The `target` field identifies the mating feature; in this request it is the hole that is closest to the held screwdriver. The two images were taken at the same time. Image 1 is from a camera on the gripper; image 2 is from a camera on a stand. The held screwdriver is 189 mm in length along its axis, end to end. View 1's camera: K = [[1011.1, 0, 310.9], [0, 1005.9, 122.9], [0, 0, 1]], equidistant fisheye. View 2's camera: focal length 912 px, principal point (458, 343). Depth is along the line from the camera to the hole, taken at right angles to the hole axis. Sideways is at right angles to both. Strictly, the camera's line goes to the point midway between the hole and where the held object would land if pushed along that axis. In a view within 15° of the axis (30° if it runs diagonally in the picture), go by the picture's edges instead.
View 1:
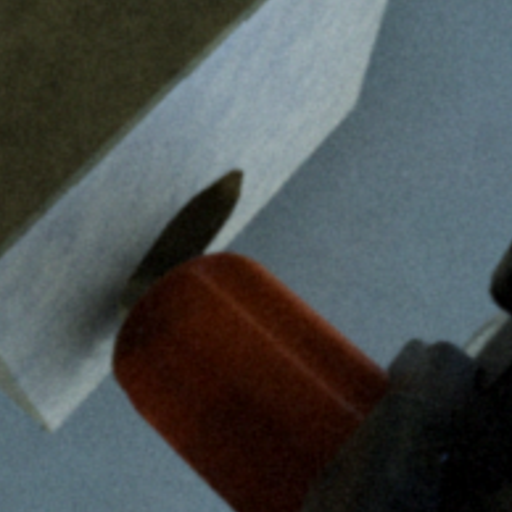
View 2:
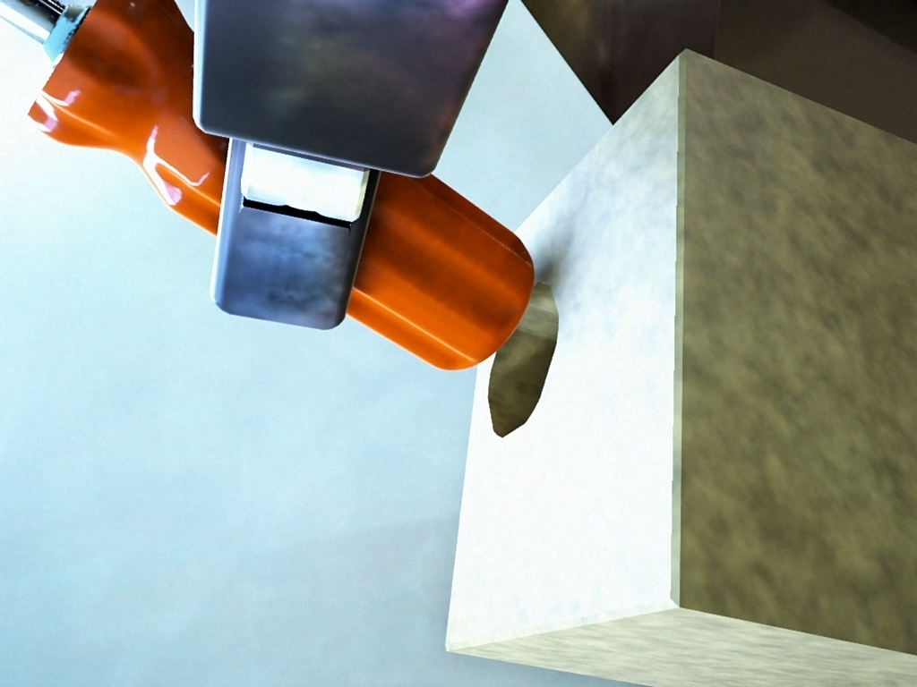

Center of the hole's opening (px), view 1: (182, 247)
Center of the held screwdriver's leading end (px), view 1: (174, 315)
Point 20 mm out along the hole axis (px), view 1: (281, 327)
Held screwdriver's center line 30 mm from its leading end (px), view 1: (309, 442)
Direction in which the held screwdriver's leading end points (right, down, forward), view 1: [-0.69, -0.51, 0.51]
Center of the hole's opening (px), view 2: (520, 359)
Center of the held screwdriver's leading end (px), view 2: (492, 312)
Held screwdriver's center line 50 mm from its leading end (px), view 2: (272, 168)
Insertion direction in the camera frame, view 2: [0.92, 0.26, 0.29]
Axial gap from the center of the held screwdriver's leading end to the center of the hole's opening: 6.1 mm
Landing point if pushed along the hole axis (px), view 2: (520, 321)
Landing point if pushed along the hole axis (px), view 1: (144, 290)
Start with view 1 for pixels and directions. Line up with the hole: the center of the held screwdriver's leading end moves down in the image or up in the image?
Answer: Up
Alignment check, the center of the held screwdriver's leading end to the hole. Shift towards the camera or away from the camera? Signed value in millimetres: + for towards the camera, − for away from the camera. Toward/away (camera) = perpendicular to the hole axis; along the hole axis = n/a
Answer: -0.5
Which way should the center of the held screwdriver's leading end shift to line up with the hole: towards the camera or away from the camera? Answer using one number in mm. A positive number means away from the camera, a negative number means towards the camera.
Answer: 0.5
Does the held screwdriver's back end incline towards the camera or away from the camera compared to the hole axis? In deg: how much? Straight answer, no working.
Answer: Towards, 18.0°
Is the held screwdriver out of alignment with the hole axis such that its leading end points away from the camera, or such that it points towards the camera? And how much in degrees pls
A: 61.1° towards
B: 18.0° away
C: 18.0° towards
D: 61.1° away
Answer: B
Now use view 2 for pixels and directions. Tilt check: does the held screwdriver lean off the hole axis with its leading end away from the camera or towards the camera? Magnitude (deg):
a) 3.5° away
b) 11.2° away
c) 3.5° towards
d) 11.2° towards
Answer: b
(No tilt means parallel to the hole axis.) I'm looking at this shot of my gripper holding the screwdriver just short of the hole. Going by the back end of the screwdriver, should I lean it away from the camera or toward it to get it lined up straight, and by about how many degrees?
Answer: Away from the camera, 11.2°
